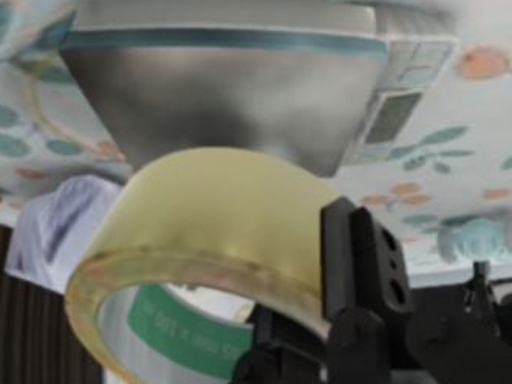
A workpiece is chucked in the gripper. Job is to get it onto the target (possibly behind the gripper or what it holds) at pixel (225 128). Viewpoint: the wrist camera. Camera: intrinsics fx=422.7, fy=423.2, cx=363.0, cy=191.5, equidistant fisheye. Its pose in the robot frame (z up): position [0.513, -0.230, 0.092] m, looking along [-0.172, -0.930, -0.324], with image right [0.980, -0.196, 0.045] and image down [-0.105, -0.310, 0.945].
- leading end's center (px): (240, 264)
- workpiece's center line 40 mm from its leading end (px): (216, 357)
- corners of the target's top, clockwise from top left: (51, 47), (392, 55), (336, 179), (135, 173)
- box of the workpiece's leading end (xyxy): [115, 146, 377, 339]
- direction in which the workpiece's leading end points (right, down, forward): [-0.01, -0.60, 0.80]
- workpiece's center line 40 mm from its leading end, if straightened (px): (241, 373)
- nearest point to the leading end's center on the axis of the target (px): (216, 255)
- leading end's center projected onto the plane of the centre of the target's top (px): (245, 147)

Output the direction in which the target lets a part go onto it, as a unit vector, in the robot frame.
[0.00, 0.00, -1.00]

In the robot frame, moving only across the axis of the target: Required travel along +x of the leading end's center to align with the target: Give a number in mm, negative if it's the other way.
0.2

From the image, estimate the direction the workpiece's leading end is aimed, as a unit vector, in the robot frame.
[-0.08, -0.55, -0.83]

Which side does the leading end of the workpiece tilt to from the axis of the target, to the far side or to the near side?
far side

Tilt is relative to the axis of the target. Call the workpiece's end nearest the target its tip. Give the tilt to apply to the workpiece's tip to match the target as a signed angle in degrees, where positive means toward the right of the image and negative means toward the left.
-12°

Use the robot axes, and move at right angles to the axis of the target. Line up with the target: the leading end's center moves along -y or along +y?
+y

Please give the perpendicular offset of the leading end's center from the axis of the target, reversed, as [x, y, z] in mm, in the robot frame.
[0.2, 17.7, 0.0]

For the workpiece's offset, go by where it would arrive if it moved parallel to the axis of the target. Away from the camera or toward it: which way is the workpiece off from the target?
away

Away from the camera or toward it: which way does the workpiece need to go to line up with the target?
toward
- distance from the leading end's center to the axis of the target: 17.7 mm
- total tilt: 34 degrees
